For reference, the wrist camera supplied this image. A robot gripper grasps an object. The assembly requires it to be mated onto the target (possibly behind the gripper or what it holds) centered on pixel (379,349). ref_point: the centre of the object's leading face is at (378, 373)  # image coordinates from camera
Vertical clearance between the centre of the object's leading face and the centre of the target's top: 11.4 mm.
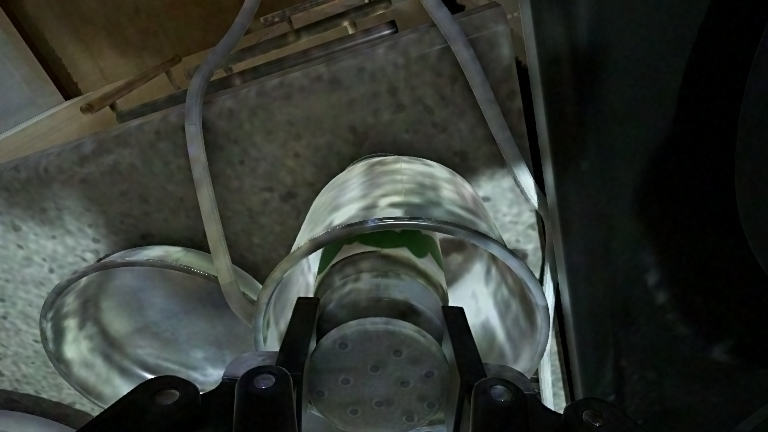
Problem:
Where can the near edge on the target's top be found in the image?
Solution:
(380, 297)
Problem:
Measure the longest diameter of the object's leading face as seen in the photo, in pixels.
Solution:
141 px
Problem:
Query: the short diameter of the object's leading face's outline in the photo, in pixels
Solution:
109 px
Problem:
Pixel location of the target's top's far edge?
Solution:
(378, 393)
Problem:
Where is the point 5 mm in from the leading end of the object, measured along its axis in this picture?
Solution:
(378, 386)
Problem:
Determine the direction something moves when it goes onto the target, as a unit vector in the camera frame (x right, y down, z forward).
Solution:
[0.01, -0.52, 0.86]
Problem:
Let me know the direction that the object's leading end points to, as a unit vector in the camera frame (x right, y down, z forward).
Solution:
[0.00, -0.40, 0.91]
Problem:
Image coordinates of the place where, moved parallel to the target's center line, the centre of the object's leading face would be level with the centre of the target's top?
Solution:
(379, 342)
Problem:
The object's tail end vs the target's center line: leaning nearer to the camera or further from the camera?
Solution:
Nearer
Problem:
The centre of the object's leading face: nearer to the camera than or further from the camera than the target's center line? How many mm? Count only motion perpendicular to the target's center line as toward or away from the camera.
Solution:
Nearer, 2.9 mm
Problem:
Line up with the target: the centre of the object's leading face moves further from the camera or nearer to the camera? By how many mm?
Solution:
Further, 2.9 mm
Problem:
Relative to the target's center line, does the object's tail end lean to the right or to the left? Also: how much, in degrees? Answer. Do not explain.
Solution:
0 degrees
